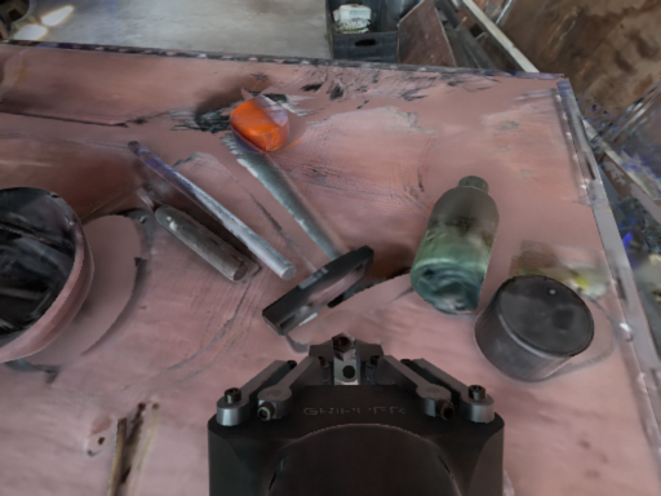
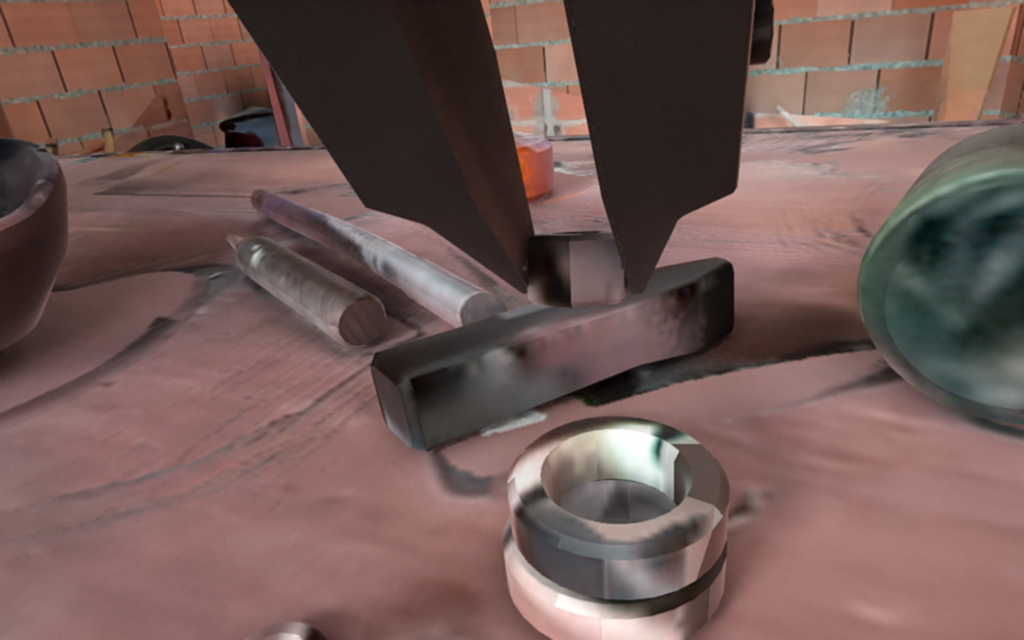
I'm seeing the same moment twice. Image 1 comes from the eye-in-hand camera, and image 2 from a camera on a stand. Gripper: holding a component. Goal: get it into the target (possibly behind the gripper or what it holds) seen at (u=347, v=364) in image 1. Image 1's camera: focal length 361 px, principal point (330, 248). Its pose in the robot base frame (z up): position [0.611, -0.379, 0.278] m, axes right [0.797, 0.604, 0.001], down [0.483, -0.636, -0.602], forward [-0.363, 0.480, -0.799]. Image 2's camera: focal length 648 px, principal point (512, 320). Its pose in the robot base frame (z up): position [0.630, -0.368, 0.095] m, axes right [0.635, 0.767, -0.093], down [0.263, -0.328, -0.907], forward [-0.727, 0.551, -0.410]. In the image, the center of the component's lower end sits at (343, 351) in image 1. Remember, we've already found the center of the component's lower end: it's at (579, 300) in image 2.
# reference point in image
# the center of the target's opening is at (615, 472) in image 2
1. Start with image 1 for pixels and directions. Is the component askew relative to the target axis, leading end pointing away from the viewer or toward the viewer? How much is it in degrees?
toward, 15°
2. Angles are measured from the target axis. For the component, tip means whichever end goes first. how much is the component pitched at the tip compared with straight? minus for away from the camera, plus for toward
+15°
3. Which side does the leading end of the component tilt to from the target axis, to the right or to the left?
right
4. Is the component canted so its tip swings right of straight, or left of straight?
Right
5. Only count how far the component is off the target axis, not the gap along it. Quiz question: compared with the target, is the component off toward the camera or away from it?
Toward it
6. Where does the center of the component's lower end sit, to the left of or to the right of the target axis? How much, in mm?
left, 4 mm
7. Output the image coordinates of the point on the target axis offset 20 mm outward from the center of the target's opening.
(348, 354)
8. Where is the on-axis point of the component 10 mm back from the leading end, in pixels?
(343, 341)
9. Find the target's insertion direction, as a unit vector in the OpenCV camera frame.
[0.00, 0.60, 0.80]
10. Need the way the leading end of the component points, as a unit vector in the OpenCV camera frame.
[0.01, 0.79, 0.62]
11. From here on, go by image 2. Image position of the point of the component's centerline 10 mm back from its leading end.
(577, 232)
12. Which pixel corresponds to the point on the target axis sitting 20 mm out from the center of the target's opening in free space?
(611, 371)
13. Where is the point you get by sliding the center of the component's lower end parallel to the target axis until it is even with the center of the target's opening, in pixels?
(589, 483)
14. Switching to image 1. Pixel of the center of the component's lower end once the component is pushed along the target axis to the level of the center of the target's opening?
(341, 369)
